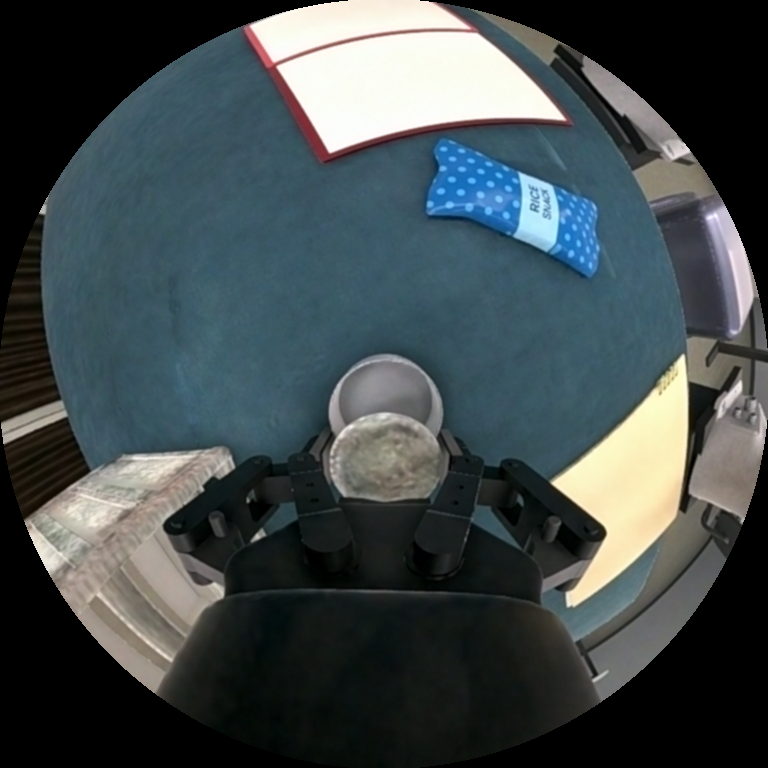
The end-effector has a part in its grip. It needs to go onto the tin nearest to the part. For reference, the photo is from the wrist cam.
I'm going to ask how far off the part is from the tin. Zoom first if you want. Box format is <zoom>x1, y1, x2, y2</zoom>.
<zoom>240, 320, 550, 630</zoom>
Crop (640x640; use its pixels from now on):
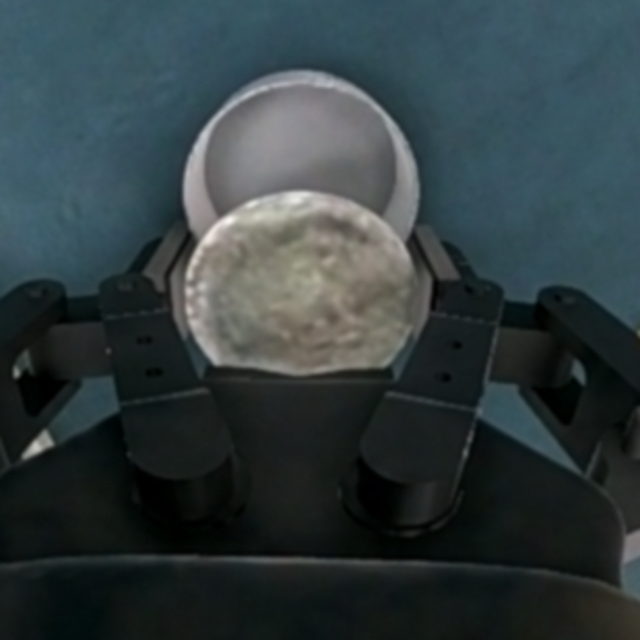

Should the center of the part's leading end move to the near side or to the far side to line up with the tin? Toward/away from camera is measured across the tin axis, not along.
Near side
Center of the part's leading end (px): [301, 301]
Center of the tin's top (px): [301, 199]
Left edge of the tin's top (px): [182, 201]
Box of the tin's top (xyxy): [183, 79, 419, 303]
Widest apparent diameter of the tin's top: 236 px
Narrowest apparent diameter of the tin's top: 221 px
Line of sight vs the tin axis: 19°
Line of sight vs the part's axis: 29°
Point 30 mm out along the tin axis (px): [302, 250]
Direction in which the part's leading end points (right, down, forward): [0.02, -0.20, 0.98]
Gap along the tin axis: 3.1 mm
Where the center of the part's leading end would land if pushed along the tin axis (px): [300, 295]
